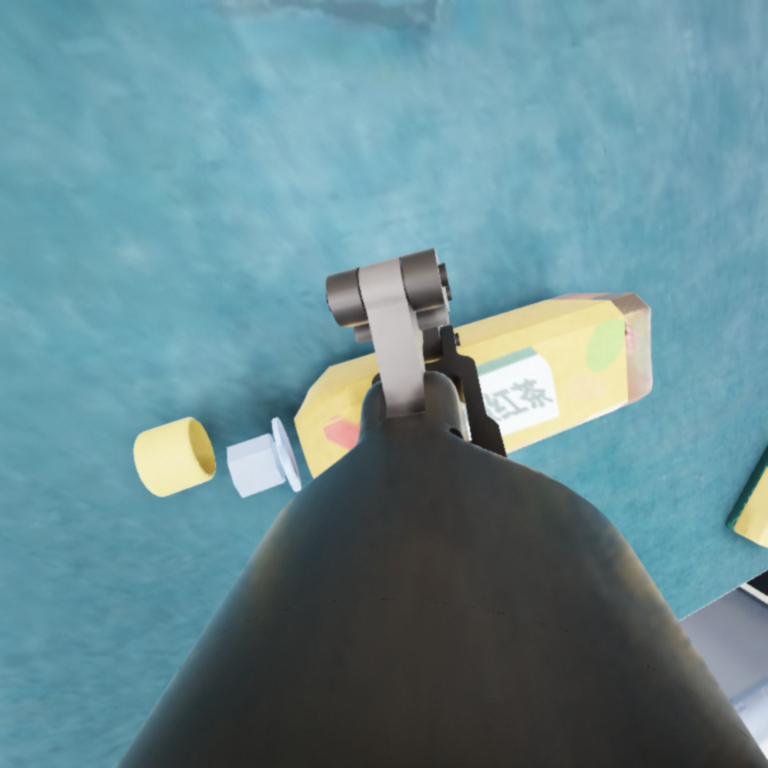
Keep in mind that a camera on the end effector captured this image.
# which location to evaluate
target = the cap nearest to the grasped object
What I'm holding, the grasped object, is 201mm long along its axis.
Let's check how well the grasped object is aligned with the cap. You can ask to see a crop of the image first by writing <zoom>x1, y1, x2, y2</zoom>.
<zoom>100, 340, 380, 620</zoom>
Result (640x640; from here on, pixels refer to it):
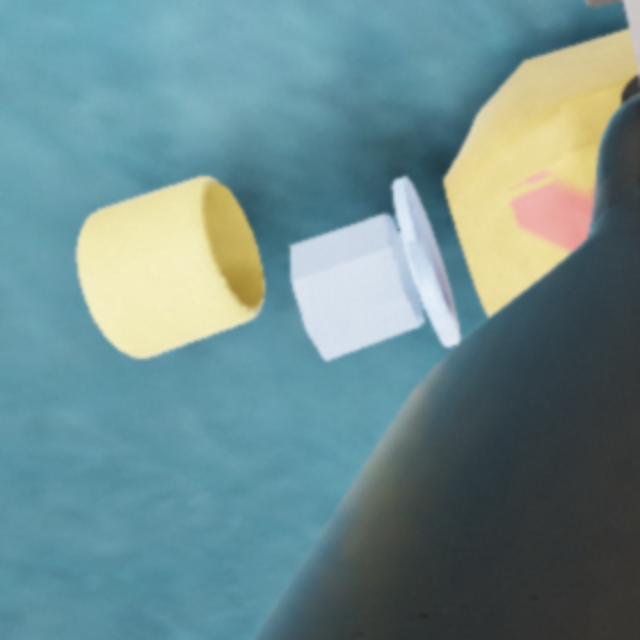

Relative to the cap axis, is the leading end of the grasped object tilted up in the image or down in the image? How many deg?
1° up

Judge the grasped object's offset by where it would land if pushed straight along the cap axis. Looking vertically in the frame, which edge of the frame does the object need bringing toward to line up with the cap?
The top edge

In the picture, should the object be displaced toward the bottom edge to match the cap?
No

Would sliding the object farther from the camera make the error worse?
No

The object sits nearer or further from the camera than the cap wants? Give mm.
Nearer, 3 mm.

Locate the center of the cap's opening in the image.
(234, 244)

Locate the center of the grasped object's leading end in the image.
(313, 301)

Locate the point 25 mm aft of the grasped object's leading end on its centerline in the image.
(441, 255)

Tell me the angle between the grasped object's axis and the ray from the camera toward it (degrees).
77

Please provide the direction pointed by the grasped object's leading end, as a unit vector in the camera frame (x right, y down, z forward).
[-0.93, 0.31, -0.21]

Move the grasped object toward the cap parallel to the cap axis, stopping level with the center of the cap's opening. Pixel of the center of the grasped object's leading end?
(255, 322)
